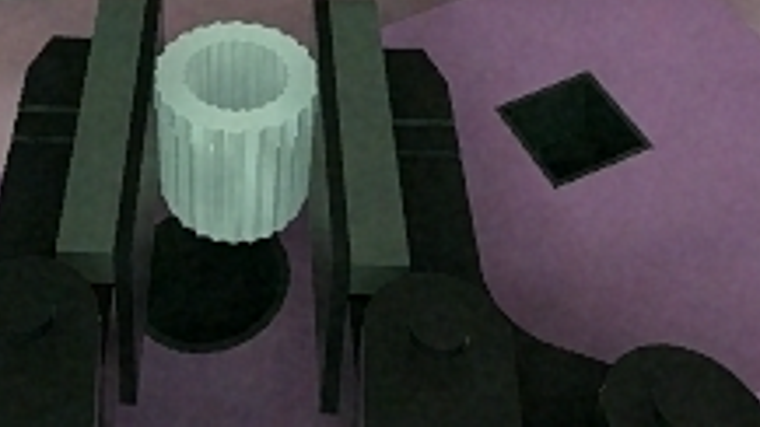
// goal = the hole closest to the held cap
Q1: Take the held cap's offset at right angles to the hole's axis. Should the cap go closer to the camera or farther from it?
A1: Farther
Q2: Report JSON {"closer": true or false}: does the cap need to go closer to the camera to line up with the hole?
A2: {"closer": false}
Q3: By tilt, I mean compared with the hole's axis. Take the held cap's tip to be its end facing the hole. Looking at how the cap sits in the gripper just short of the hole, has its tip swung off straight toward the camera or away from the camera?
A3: Its tip has swung 5° toward the camera.
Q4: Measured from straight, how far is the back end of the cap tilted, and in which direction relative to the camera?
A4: 5°, away from the camera
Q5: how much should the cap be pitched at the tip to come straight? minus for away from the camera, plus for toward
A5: -5°
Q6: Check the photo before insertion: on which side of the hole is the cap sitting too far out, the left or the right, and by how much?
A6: The right, 4.9 mm
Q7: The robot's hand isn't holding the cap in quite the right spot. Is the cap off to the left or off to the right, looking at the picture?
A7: It's off to the right.
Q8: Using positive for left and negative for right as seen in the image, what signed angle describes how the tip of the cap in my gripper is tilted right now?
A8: 8°
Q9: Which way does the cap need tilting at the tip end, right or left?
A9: Right
